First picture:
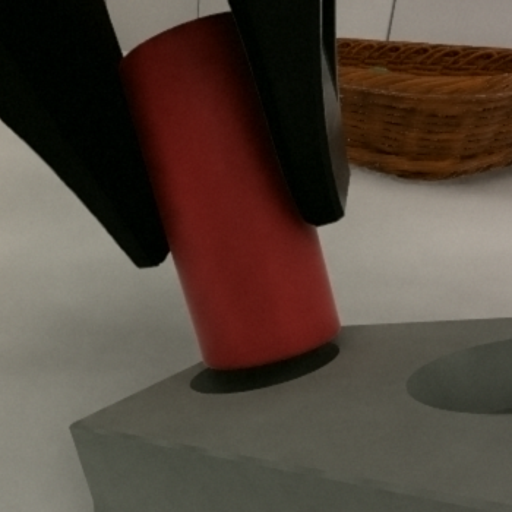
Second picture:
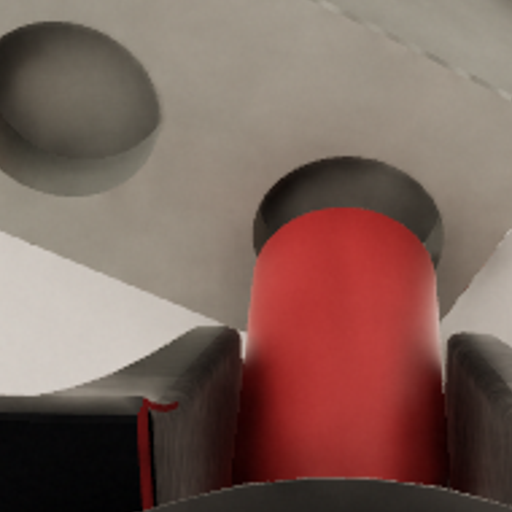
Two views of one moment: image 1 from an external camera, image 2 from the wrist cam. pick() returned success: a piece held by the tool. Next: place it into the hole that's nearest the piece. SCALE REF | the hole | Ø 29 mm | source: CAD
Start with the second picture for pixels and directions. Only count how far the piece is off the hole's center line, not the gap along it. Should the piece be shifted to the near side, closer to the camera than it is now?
Yes
